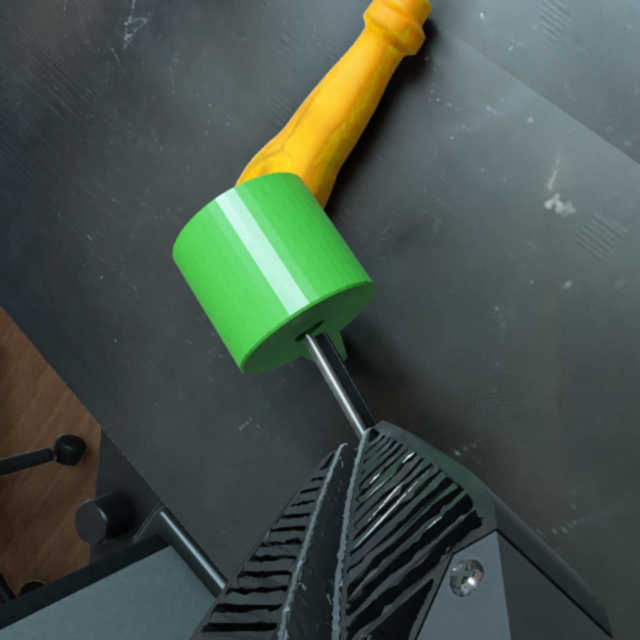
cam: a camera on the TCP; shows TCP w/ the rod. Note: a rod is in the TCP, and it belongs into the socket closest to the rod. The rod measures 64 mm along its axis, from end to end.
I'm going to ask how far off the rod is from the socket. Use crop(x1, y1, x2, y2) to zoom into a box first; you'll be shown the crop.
crop(220, 230, 410, 420)
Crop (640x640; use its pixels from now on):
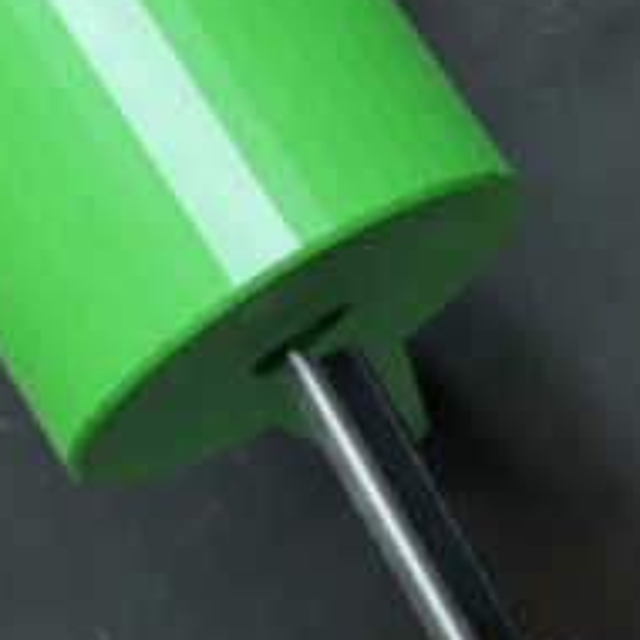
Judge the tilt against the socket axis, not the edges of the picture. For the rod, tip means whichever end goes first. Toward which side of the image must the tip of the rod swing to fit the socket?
Left
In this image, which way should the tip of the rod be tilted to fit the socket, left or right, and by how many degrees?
Left, 3 degrees
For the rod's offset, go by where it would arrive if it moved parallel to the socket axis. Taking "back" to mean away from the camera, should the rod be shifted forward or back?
back
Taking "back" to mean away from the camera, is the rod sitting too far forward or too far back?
too far forward
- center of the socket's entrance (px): [304, 341]
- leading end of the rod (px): [310, 343]
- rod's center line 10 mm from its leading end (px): [388, 480]
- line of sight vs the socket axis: 76 deg
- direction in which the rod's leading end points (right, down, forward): [-0.48, -0.84, 0.24]
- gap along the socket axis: 2.6 mm
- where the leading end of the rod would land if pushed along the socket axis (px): [288, 309]
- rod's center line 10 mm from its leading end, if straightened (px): [396, 475]
